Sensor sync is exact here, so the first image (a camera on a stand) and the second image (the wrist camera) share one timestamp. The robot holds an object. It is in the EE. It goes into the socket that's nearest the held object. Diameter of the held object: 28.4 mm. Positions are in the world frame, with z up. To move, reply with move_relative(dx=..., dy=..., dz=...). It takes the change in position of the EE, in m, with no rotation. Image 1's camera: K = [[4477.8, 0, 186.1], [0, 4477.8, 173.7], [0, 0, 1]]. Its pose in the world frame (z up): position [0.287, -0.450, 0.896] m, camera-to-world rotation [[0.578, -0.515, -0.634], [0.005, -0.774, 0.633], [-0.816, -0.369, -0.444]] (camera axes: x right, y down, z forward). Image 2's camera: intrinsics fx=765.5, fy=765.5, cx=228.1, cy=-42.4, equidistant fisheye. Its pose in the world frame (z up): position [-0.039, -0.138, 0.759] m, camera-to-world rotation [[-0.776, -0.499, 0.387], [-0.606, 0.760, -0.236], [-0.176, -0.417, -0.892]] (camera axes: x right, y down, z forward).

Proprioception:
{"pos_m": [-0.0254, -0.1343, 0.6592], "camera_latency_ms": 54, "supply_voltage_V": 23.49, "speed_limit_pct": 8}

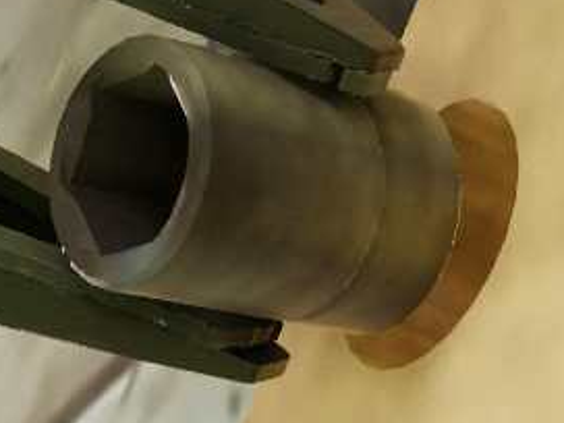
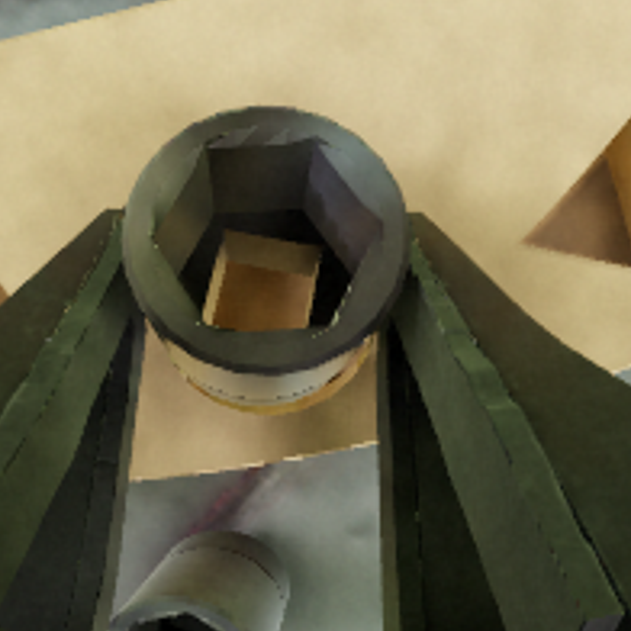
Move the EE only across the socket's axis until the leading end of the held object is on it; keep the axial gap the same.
move_relative(dx=0.0002, dy=-0.0002, dz=0.0000)
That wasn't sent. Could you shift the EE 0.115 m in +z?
move_relative(dx=0.0000, dy=0.0000, dz=0.1150)
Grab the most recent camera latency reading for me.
54 ms
